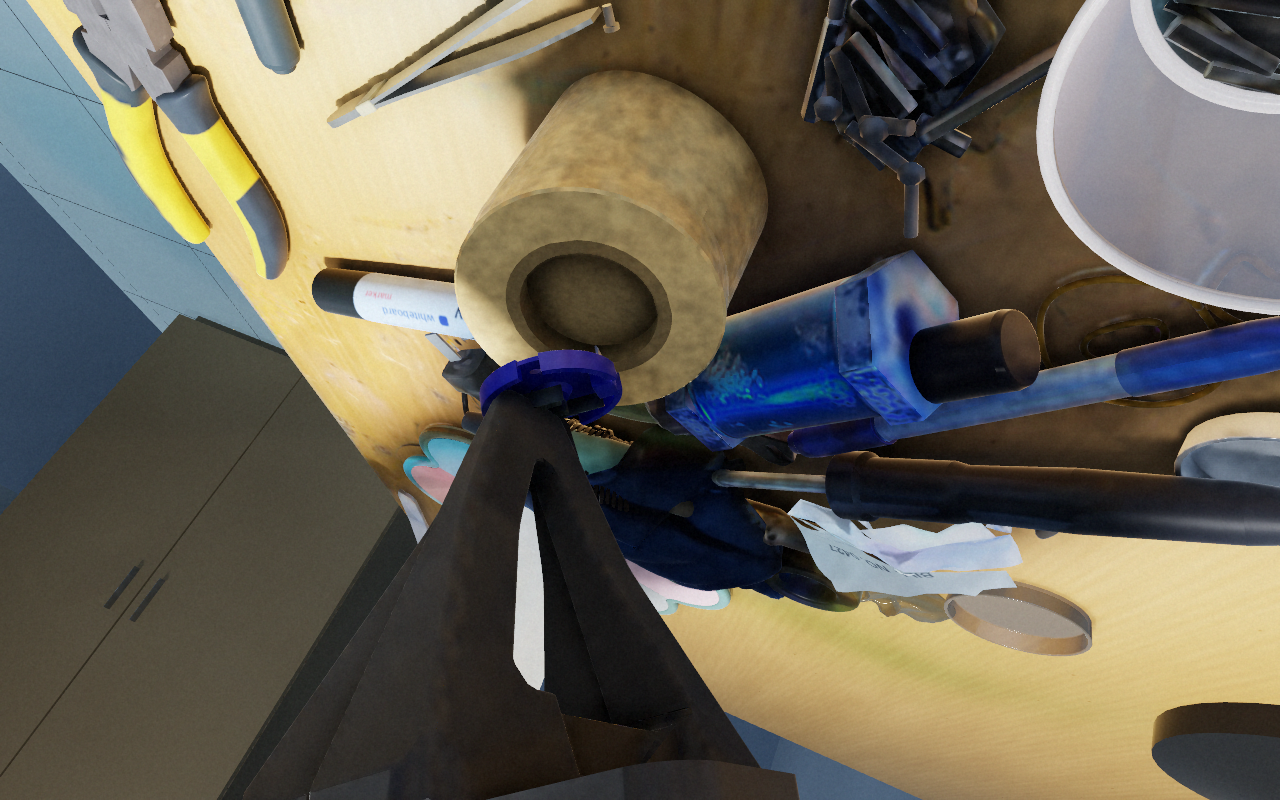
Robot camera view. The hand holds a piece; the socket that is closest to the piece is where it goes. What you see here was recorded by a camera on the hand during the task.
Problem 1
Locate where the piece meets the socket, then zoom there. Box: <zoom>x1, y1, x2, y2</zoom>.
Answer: <zoom>370, 160, 720, 510</zoom>
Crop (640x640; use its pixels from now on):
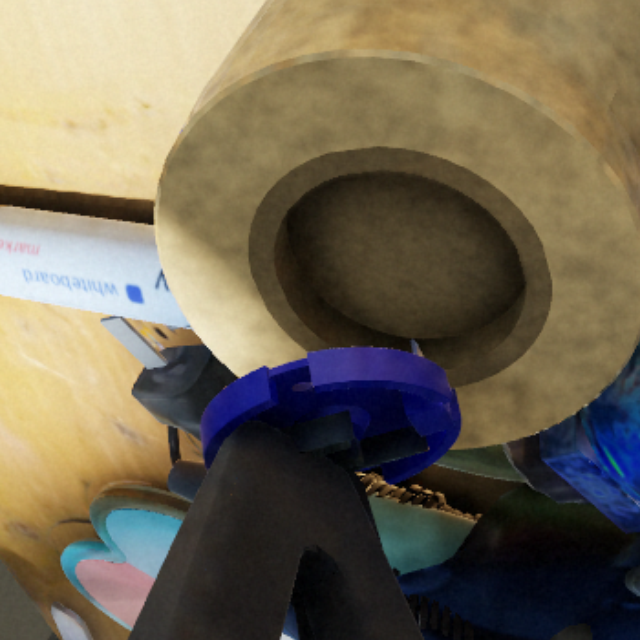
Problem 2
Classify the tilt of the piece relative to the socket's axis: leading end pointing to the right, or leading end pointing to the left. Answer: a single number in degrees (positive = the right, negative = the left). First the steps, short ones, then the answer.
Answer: Leading end at (322, 374)
10 mm back along its center line: (337, 456)
If it were straight, that would be at (300, 440)
The difference has a component of 39.8 px to the right
At about 9.71 px/mm, that's 39.8 / 9.71 = 4.1 mm
Its tail end leans asin(4.1 / 10) = 24° that way, so its leading end points to the left
So: -24
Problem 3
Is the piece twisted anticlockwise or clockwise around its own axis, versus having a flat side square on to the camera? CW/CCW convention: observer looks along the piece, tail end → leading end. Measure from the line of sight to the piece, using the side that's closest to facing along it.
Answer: Anticlockwise
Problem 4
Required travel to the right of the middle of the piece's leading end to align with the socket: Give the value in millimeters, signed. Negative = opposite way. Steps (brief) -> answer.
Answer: Leading end at (322, 374), socket at (399, 277)
Gap along the axis ≈ 17.5 mm
Pushed straight in, it lands at (356, 272)
Its miss has a component of 42.6 px to the left
Scale that way ≈ 8.65 px/mm
Offset = 42.6 / 8.65 = 4.9 mm
So: 4.9
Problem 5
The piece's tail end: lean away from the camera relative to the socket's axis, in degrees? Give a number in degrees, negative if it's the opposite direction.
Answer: 12
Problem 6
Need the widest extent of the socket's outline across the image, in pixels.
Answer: 257 px
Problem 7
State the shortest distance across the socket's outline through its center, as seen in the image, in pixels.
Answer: 194 px
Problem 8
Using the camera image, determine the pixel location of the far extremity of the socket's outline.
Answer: (370, 364)
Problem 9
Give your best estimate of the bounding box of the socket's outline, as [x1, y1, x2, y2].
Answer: [274, 170, 525, 372]
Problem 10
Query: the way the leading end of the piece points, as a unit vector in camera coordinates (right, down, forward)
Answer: [-0.21, -0.88, 0.43]
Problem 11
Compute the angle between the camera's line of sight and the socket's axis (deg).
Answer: 41°
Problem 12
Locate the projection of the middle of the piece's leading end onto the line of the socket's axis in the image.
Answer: (368, 380)
